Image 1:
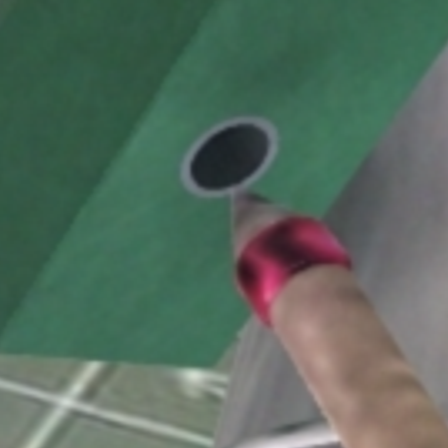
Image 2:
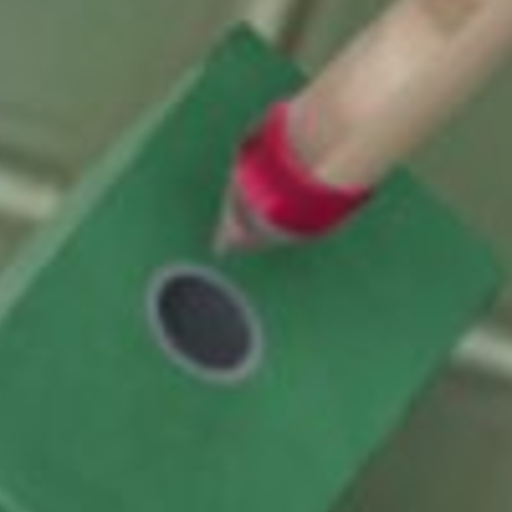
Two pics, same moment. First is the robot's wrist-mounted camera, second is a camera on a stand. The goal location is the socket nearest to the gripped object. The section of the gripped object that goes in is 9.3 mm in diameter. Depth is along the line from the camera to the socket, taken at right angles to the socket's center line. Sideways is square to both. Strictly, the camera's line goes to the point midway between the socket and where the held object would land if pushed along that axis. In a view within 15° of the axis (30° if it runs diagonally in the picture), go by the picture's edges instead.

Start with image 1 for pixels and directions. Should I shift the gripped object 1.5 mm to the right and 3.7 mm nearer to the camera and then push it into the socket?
No. That move goes the wrong way. Shift the gripped object 1.5 mm to the right and 3.7 mm further from the camera. Then slide it straight in.

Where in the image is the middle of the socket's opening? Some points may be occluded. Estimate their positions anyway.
(230, 157)

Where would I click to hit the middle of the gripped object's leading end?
(234, 187)

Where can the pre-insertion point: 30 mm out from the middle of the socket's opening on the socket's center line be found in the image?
(345, 335)

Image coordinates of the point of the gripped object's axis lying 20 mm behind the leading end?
(310, 308)

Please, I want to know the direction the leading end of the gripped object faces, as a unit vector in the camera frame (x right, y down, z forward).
[-0.47, -0.70, 0.53]

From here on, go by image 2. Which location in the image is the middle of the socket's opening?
(204, 322)

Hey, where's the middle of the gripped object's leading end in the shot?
(217, 251)

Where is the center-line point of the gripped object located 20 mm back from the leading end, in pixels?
(334, 140)

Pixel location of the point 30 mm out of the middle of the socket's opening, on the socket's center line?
(380, 159)

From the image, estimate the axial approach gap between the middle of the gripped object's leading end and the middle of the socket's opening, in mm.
7.0

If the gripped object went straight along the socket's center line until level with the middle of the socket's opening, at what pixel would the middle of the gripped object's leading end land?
(177, 289)

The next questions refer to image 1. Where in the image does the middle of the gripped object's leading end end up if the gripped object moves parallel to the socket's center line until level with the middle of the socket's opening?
(208, 147)
